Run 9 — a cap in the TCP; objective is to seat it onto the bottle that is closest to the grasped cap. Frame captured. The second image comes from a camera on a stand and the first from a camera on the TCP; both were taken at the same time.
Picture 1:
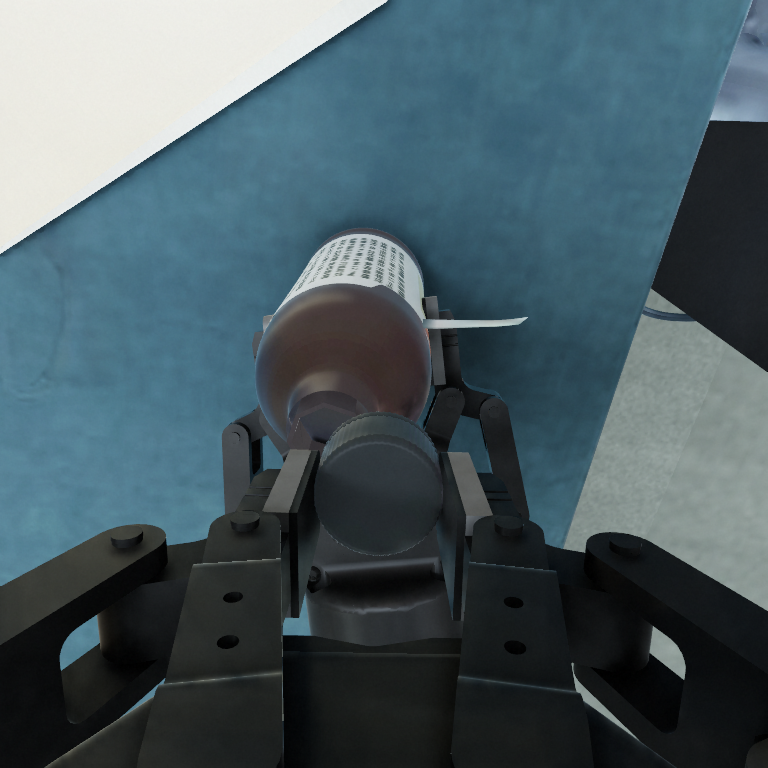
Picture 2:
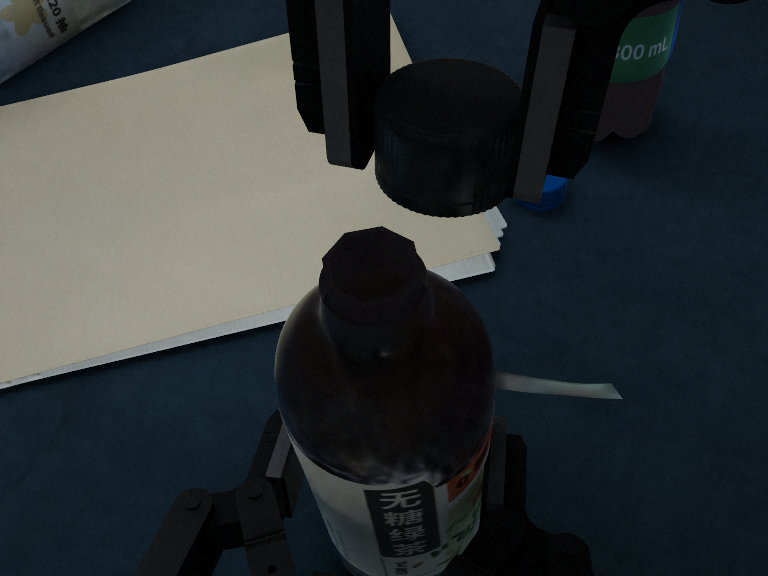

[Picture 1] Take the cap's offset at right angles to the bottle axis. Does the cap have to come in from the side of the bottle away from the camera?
No

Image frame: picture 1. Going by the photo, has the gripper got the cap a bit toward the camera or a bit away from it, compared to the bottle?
A bit toward the camera, 10 mm.

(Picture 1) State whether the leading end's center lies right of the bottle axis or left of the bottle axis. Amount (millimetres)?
Right, 15 mm

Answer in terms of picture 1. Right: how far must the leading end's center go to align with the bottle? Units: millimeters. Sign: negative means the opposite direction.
-15

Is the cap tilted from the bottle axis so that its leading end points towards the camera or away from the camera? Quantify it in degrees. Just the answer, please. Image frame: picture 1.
Away, 9°

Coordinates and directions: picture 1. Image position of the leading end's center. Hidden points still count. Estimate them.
(379, 467)

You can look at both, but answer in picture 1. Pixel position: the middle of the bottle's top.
(328, 440)

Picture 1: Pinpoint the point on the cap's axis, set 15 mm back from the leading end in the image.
(378, 491)

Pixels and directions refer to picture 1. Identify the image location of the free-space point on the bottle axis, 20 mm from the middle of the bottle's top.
(320, 475)

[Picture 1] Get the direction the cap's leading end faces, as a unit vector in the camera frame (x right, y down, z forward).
[0.01, -0.24, 0.97]

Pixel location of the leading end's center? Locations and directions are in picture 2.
(445, 172)

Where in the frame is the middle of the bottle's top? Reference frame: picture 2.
(371, 264)

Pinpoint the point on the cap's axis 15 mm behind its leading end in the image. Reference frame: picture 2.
(449, 110)

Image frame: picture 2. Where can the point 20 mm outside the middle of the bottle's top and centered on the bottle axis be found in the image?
(365, 209)

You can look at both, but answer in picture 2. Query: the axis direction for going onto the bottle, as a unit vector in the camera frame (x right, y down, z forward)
[0.06, 0.58, 0.81]

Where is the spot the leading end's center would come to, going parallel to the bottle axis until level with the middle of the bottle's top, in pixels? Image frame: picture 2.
(445, 253)

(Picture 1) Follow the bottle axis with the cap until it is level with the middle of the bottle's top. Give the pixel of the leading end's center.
(383, 418)
